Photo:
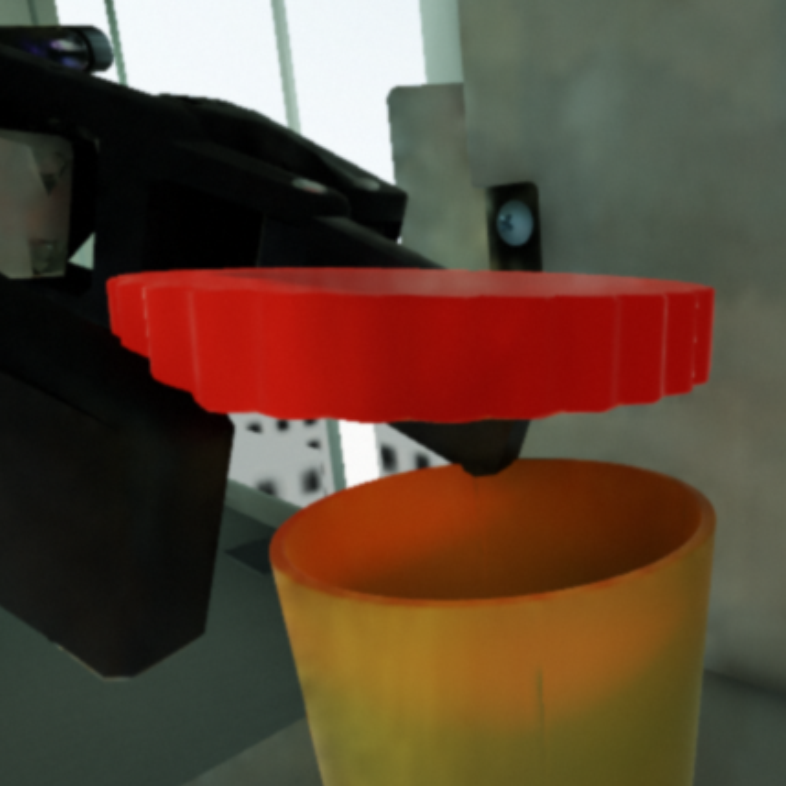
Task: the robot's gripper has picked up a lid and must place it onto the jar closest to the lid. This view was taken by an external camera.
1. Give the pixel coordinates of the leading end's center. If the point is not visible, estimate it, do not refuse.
(434, 363)
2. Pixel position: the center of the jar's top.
(497, 511)
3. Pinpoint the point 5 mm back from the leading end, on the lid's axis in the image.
(433, 308)
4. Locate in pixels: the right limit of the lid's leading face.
(697, 364)
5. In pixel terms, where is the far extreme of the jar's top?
(488, 458)
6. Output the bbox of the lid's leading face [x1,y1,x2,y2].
[121, 333, 710, 426]
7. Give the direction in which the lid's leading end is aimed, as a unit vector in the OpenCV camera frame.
[-0.02, 0.97, 0.25]
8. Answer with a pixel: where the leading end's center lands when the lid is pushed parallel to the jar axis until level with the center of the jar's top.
(448, 533)
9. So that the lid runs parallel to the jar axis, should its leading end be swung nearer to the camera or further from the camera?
nearer
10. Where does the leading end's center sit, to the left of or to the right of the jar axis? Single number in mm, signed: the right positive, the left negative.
-5.1
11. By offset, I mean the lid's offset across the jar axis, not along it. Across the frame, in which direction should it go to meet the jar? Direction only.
right
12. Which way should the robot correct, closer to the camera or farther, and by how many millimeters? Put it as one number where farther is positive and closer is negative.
+5.4 mm
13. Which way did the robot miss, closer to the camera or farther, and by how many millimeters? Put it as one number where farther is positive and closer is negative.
-5.4 mm
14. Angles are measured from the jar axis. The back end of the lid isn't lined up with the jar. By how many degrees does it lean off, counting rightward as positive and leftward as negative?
+3.7°
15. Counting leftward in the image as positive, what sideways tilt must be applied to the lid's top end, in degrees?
3.7°
